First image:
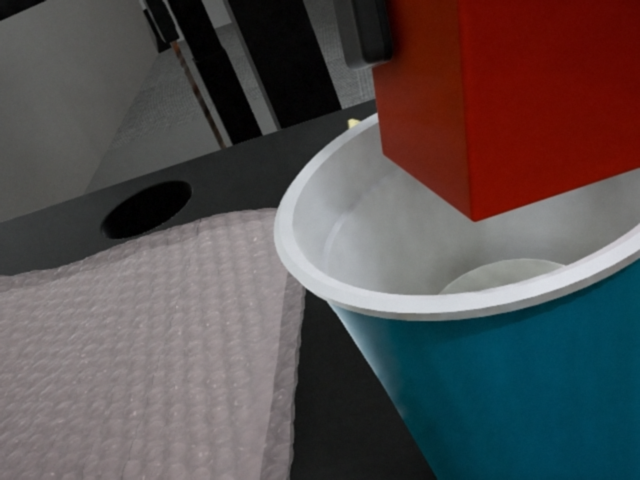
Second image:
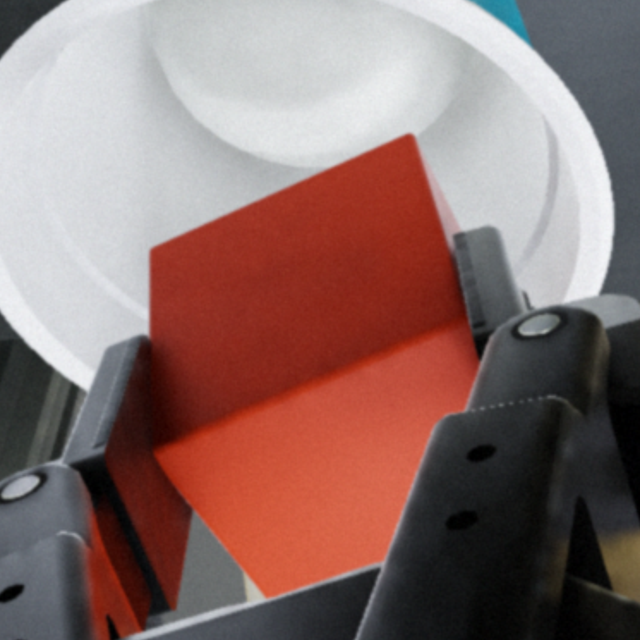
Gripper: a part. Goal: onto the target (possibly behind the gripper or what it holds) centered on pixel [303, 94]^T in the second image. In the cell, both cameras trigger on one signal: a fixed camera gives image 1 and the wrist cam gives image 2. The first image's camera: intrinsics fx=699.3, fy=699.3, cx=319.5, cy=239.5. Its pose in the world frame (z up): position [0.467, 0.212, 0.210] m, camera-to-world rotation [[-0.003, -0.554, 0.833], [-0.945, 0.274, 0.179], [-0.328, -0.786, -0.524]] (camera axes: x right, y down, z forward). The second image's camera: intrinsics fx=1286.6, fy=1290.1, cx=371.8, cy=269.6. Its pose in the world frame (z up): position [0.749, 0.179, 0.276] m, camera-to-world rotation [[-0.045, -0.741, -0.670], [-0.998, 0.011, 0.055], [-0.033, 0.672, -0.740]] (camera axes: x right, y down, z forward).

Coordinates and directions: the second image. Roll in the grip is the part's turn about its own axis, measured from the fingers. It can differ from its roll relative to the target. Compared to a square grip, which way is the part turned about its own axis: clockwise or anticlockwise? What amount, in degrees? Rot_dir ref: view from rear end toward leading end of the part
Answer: 7° anticlockwise
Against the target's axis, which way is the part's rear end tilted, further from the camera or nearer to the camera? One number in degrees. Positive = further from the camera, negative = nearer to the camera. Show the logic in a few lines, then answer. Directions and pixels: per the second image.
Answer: If it were straight, the part would be seen about 43° from end-on
It's seen about 38° from end-on
Its rear end leans 43 - 38 = 5° nearer to the camera, so its leading end points further from the camera
Final answer: -5
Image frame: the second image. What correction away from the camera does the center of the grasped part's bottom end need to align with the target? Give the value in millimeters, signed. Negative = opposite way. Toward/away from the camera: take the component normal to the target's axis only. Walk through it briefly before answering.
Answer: The second image: leading end at [337, 290], target at [303, 94]
The first image: leading end at [508, 159], target at [502, 287]
Let g be the gap along the axis, d the offset away from the second image's camera, and s the offset to the right in the second image
s ≈ 9.0 mm
In the second image it looks 29.8 mm out along the axis: 0.57 g + 0.82 d - 0.03 s = 29.8
In the first image it looks 28.0 mm out along the axis: 0.77 g - 0.64 d - 0.06 s = 28.0
Solving: g = 42.8 mm, d = 6.9 mm
Final answer: -6.9
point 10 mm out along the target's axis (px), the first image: [494, 259]
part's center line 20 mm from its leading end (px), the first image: [505, 73]
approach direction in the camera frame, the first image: [0.33, 0.79, 0.52]
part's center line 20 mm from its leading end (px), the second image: [353, 374]
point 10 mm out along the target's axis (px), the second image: [299, 127]
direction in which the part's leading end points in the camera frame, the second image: [-0.13, -0.60, 0.79]
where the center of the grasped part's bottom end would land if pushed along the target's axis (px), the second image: [350, 130]
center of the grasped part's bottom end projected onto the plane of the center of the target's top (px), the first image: [538, 298]
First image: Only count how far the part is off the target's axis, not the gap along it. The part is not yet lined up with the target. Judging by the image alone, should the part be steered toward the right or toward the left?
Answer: Toward the left
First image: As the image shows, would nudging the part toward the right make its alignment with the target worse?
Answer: Yes
